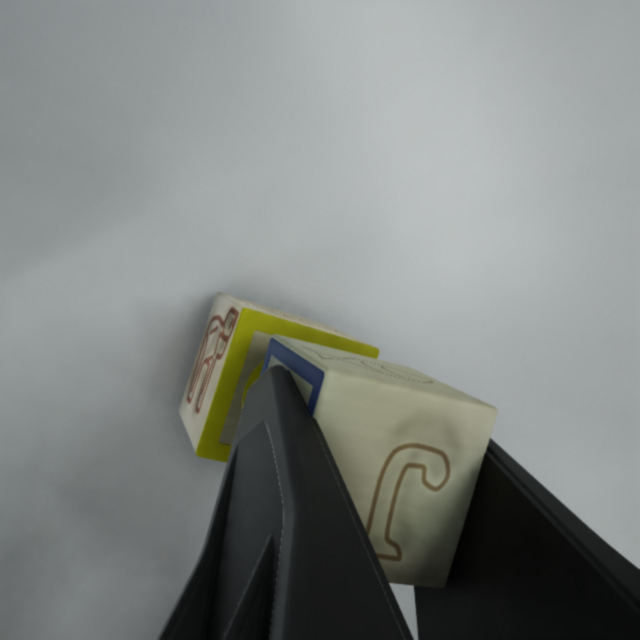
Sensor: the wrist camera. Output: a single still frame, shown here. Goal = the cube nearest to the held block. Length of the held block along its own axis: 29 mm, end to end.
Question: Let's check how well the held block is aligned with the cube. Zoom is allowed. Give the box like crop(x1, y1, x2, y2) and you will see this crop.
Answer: crop(70, 240, 450, 620)
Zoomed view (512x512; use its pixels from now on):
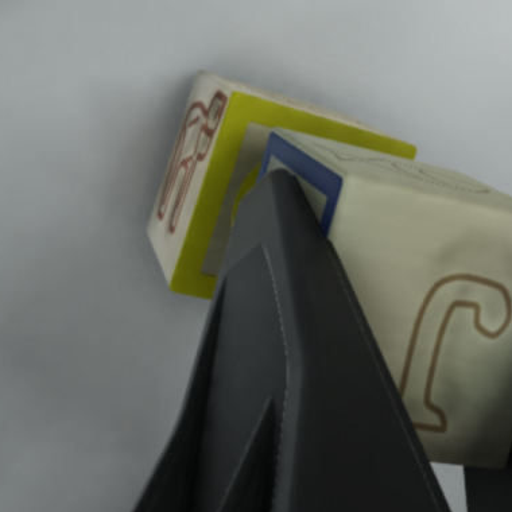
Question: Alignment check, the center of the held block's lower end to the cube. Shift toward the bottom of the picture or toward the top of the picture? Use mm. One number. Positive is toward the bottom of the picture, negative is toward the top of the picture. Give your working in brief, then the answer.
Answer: Leading end at (340, 250), cube at (298, 216)
Gap along the axis ≈ 6.9 mm
Pushed straight on, it lands at (324, 235)
Its miss has a component of 21.7 px toward the bottom of the picture
Scale that way ≈ 6.74 px/mm
Offset = 21.7 / 6.74 = 3.2 mm
Answer: -3.2
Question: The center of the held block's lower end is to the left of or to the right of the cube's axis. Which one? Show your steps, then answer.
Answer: Leading end at (340, 250), cube at (298, 216)
Gap along the axis ≈ 6.9 mm
Pushed straight on, it lands at (324, 235)
Its miss has a component of 26.6 px to the right
Scale that way ≈ 6.7 px/mm
Offset = 26.6 / 6.7 = 4.0 mm
Answer: right
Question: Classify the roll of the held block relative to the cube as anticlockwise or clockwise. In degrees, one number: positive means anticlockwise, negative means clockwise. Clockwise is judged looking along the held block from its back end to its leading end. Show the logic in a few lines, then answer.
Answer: Across its leading end, its midline runs from (311, 350) to (369, 148)
Matched to the cube, that would run from (307, 349) to (373, 149)
So it's rolled about 2° anticlockwise
Answer: 2
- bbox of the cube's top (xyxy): [167, 89, 419, 332]
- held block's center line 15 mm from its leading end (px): (381, 287)
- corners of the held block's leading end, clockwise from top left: (270, 124), (459, 171), (403, 363), (211, 335)
